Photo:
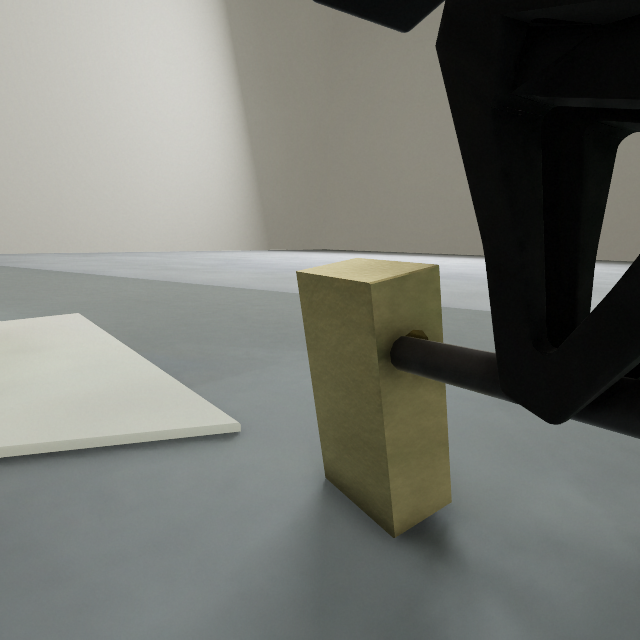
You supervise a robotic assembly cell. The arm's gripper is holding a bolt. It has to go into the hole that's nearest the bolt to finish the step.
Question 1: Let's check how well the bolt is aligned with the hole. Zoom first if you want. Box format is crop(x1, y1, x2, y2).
crop(340, 270, 530, 460)
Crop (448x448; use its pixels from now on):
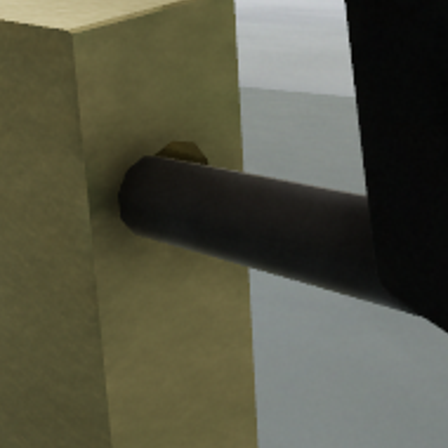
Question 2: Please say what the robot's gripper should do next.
Tilt the bolt's back end 4.0 degrees toward the bottom of the picture, pivoting on its leading end. Shift the bolt 2.4 mm toward the top of the picture and 5.6 mm to the far side. Then slide it straight in.
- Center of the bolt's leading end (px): (149, 195)
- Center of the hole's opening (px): (175, 186)
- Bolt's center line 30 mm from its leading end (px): (338, 240)
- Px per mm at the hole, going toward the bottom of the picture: 7.2
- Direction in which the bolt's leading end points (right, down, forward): [-0.53, -0.10, 0.84]
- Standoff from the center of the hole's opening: 1.4 mm
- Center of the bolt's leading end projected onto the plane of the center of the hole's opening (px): (141, 193)
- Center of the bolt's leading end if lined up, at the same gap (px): (182, 188)
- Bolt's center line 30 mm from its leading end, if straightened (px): (334, 259)
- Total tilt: 4.1 degrees
